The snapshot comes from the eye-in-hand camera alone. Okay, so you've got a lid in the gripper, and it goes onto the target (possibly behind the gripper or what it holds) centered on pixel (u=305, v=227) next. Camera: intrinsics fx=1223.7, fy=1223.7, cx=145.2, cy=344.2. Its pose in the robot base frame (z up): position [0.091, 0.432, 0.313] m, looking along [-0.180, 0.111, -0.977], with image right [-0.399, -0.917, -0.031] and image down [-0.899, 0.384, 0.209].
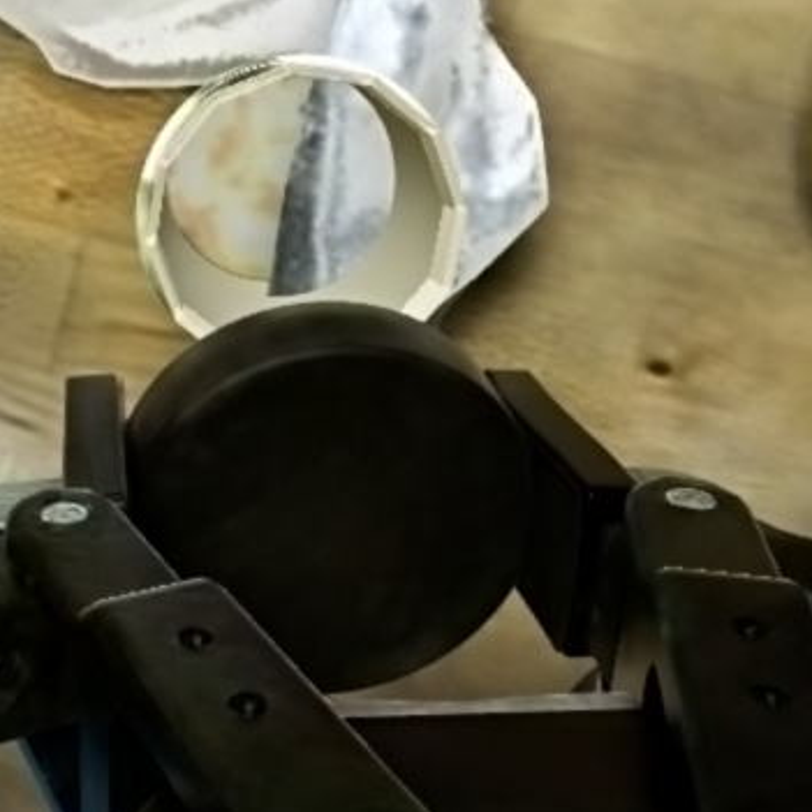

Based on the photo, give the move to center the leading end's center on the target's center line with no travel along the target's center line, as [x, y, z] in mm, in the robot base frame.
[27.2, -12.3, 0.0]

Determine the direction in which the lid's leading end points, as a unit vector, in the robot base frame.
[0.26, -0.01, -0.97]

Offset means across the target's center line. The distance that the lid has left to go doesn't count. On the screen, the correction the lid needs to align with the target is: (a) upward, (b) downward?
(a) upward

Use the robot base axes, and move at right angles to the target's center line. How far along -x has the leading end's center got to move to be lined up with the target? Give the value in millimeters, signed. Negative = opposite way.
-27

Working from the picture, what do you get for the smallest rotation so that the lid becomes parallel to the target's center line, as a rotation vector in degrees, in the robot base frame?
[1, 15, 0]

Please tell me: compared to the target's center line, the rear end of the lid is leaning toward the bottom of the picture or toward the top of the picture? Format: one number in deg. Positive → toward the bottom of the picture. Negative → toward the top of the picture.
14.0

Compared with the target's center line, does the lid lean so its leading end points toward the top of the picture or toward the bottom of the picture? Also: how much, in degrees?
14.0 degrees up

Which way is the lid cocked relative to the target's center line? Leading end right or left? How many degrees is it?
5.5 degrees left

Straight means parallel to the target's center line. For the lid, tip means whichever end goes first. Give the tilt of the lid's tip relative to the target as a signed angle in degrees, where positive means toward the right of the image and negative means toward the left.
-5.5°
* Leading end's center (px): (311, 477)
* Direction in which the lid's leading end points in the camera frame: [-0.07, -0.44, 0.90]

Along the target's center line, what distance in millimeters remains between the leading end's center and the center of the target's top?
Hard to tell when looking along the axis: probably 9 to 28 mm. A look from the side would settle it.
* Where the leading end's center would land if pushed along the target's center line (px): (296, 432)
